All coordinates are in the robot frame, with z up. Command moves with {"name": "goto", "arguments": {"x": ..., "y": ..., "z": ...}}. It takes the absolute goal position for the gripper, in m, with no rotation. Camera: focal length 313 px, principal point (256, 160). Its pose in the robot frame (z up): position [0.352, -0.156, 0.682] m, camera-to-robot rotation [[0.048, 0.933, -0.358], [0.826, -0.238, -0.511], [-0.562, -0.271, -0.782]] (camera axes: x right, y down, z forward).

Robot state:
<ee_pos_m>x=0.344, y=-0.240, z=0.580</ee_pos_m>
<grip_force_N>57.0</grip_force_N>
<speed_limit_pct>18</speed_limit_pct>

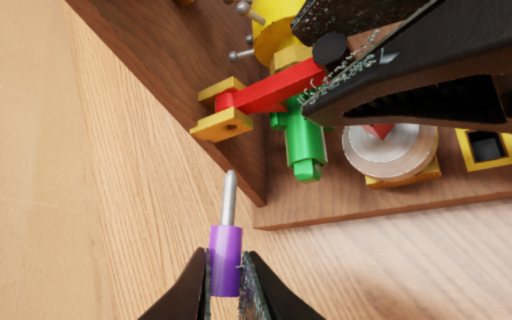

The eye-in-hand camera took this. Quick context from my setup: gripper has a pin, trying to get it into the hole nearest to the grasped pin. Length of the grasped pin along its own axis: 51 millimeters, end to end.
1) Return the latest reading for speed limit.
18%

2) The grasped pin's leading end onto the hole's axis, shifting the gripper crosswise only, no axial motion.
{"name": "goto", "arguments": {"x": 0.344, "y": -0.243, "z": 0.575}}
